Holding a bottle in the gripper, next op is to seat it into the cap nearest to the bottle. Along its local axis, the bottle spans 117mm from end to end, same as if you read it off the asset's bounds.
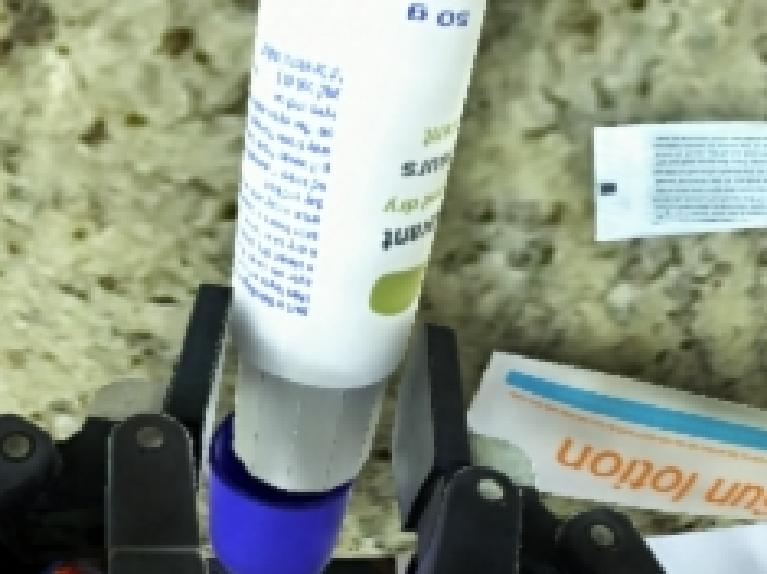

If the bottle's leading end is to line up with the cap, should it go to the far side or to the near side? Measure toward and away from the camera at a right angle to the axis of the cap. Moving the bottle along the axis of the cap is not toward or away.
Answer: far side

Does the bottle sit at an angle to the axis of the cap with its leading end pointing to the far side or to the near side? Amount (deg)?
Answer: far side, 1 deg

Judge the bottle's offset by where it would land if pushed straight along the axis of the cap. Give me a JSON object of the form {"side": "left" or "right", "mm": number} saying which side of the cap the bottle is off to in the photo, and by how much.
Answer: {"side": "right", "mm": 3.2}

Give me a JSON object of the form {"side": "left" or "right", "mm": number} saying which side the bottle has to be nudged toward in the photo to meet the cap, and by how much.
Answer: {"side": "left", "mm": 3.2}
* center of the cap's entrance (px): (285, 451)
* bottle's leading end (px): (301, 439)
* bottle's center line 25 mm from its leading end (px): (314, 359)
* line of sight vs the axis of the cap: 44 deg
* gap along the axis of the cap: 7.2 mm
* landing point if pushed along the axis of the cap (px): (297, 460)
